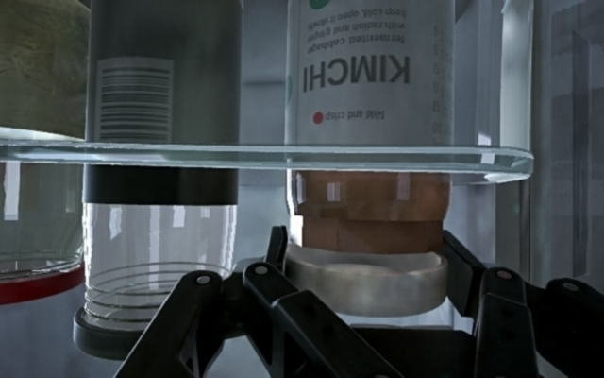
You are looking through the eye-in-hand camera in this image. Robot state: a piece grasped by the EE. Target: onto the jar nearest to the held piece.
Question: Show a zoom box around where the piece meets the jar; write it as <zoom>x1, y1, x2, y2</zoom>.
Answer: <zoom>270, 80, 550, 360</zoom>
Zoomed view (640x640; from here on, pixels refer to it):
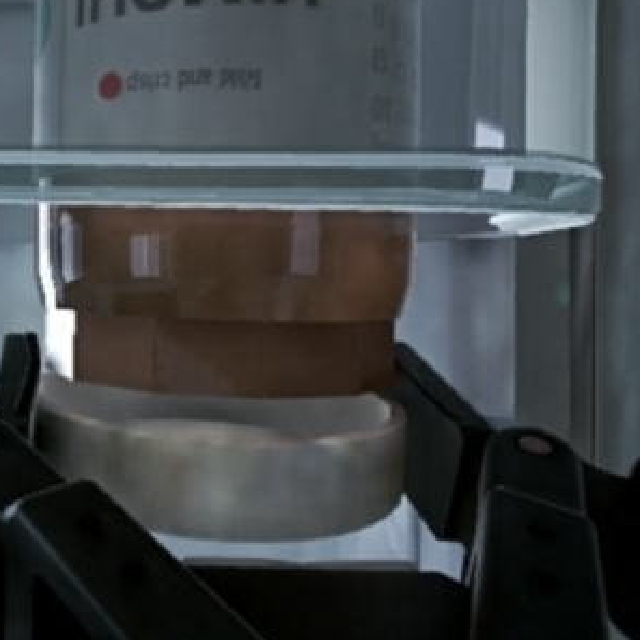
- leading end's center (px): x=207, y=391
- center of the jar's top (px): x=212, y=370
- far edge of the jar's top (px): x=212, y=353
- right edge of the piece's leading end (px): x=402, y=404
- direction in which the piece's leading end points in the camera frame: [0.03, -1.00, -0.03]
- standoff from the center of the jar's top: 4 mm
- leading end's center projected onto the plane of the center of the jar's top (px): x=208, y=370
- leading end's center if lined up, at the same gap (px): x=212, y=391
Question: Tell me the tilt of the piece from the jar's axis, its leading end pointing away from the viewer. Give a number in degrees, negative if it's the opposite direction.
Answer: -3
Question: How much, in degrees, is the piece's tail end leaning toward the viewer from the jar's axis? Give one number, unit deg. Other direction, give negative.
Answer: -3
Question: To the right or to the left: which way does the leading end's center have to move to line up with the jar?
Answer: right
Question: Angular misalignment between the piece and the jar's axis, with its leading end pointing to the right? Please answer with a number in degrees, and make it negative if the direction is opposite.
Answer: +1
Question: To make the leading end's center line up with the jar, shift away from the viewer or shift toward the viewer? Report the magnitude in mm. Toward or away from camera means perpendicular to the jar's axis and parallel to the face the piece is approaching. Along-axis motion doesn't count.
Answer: Hard to tell from this view: probably between 11 mm toward and 3 mm away. A closer look or another angle would help.
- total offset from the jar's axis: 1 mm
